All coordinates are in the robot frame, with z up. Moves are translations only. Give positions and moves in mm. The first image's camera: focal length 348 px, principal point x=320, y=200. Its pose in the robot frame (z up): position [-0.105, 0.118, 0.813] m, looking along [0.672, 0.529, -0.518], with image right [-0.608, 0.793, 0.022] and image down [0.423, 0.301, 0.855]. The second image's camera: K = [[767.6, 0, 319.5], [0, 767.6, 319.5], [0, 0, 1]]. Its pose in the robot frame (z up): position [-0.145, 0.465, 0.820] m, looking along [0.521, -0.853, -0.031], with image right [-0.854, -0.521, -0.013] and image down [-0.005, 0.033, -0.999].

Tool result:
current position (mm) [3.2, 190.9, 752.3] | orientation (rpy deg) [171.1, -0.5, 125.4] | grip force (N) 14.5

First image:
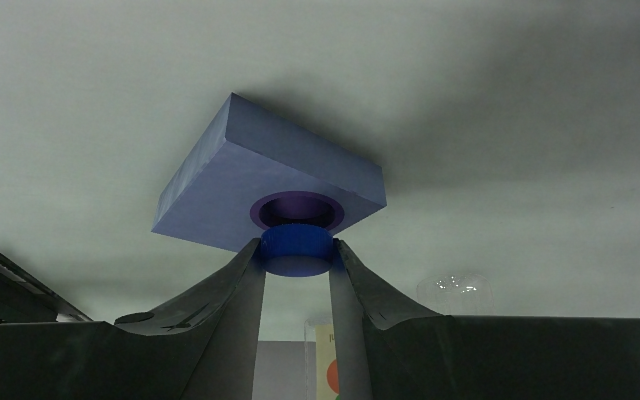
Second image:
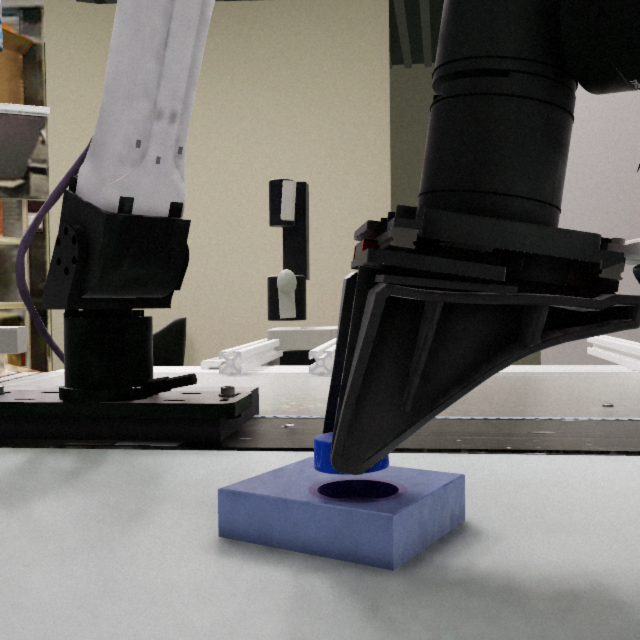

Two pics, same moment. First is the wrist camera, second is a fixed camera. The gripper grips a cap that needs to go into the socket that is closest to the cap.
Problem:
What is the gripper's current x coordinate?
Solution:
3.2 mm
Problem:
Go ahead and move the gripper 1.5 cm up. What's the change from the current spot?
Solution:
[0.0, 0.0, 15.0]
